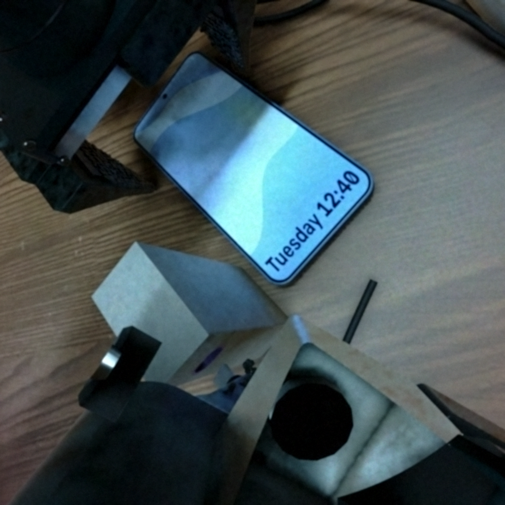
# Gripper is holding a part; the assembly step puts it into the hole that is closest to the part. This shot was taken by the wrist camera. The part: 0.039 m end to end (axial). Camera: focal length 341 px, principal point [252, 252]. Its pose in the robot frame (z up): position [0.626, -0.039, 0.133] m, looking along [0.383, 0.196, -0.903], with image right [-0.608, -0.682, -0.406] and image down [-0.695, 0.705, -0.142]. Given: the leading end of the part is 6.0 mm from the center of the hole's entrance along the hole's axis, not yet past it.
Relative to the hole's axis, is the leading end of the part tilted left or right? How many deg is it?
1° right
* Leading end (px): [219, 372]
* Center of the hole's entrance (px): [208, 360]

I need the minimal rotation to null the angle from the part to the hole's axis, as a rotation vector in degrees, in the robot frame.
[1, -23, -11]

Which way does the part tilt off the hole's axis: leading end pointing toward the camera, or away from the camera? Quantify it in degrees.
25° away
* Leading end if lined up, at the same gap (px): [218, 373]

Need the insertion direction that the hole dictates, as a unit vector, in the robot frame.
[1.00, 0.05, 0.00]
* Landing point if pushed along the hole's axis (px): [209, 359]

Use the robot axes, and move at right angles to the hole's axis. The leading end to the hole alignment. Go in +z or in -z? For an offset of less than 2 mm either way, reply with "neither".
neither

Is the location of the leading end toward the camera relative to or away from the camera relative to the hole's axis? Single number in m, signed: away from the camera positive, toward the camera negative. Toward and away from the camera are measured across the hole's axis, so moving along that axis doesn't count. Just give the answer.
0.0004
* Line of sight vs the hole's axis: 75°
